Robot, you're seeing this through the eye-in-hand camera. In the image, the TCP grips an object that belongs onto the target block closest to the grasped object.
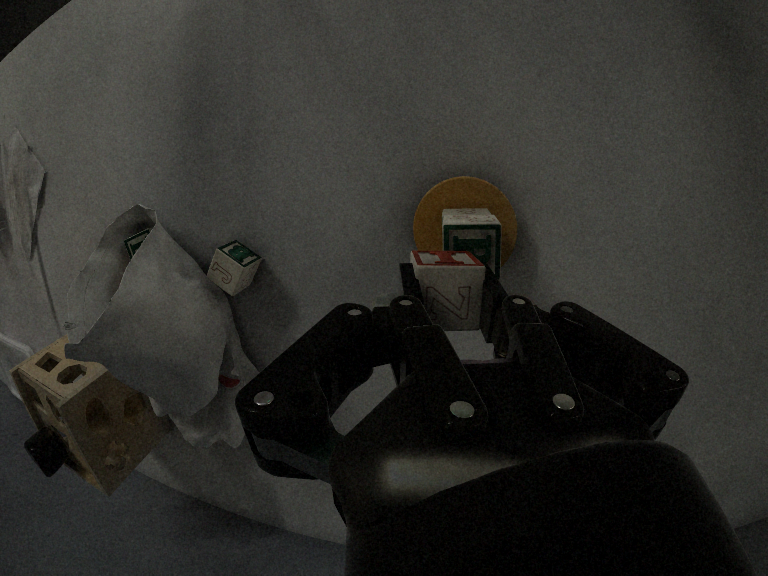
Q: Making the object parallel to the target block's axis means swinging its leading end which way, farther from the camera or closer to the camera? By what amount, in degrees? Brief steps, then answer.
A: Leading end at (439, 279)
30 mm back along its center line: (449, 299)
If it were straight, that would be at (436, 301)
The difference has a component of 1.4 px closer to the camera
At about 2.16 px/mm, that's 1.4 / 2.16 = 0.6 mm
Its tail end leans asin(0.6 / 30) = 1° that way, so its leading end points farther from the camera
Answer: Closer, 1°

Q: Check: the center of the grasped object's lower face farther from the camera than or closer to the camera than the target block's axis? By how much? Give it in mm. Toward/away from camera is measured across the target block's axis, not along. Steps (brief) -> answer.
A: Leading end at (439, 279), target block at (472, 252)
Gap along the axis ≈ 5.4 mm
Pushed straight on, it lands at (439, 276)
Its miss has a component of 22.9 px farther from the camera
Scale that way ≈ 1.86 px/mm
Offset = 22.9 / 1.86 = 12.3 mm
Answer: Farther, 12.3 mm

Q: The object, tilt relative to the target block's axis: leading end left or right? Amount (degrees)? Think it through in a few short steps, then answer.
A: Leading end at (439, 279)
30 mm back along its center line: (449, 299)
If it were straight, that would be at (436, 301)
The difference has a component of 13.4 px right
At about 2.32 px/mm, that's 13.4 / 2.32 = 5.8 mm
Its tail end leans asin(5.8 / 30) = 11° that way, so its leading end points left
Answer: Left, 11°

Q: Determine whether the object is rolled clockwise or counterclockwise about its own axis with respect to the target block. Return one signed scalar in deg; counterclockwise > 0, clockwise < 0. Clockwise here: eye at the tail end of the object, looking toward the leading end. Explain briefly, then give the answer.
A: Across its leading end, its midline runs from (409, 279) to (468, 279)
Matched to the target block, that would run from (409, 281) to (468, 277)
So it's rolled about 4° clockwise
Answer: -4

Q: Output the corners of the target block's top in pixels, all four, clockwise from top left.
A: (441, 223), (502, 223), (500, 280), (443, 280)

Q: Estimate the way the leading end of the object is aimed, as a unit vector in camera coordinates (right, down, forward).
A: [-0.01, -0.31, 0.95]

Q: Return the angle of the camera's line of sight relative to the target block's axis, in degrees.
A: 15°

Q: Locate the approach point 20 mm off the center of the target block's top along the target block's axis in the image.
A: (474, 263)
